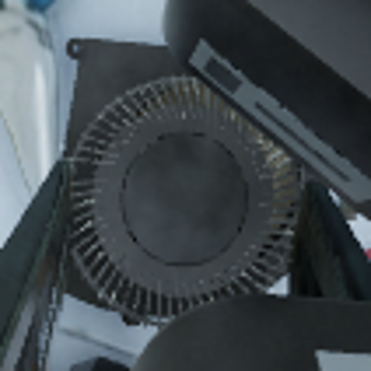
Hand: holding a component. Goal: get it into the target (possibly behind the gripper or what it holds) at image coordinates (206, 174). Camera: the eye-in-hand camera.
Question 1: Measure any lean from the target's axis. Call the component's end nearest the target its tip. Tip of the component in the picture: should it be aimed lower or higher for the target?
higher
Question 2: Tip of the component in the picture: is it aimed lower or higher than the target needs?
lower
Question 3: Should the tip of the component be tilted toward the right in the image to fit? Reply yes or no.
yes
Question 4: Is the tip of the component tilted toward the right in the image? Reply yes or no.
no
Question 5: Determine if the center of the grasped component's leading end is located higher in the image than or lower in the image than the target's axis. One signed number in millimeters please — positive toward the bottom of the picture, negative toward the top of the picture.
-2.9
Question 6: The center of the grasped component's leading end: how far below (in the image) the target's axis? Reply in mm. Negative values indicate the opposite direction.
-2.9
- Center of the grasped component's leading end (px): (183, 195)
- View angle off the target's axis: 12 deg
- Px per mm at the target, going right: 3.1
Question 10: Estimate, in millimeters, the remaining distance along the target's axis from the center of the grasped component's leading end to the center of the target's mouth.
Hard to tell from nearly end-on: roughly 36 to 56 mm. A side view would help.
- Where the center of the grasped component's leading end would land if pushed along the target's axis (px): (197, 165)
